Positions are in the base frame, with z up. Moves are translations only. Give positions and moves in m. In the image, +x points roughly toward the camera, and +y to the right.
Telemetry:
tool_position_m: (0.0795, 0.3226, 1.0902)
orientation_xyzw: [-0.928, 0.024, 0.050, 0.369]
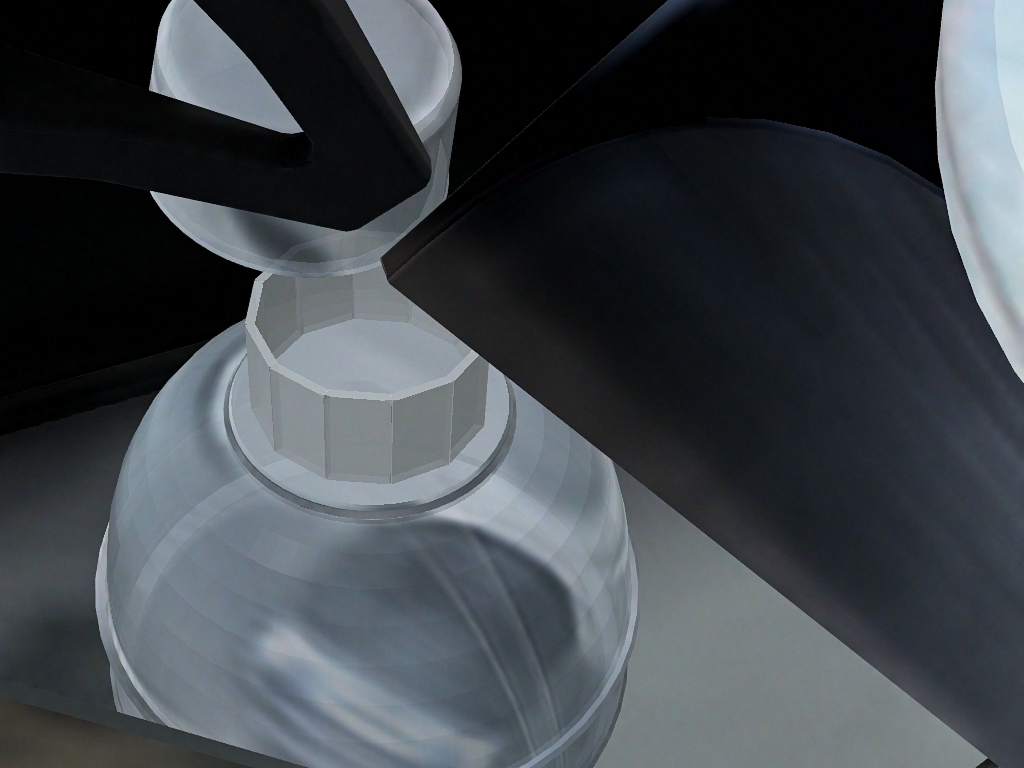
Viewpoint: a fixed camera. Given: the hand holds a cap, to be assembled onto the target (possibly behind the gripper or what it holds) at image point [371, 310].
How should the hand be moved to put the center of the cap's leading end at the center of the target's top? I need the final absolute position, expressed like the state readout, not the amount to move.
(0.0851, 0.3328, 1.0665)
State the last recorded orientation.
[-0.928, 0.024, 0.050, 0.369]
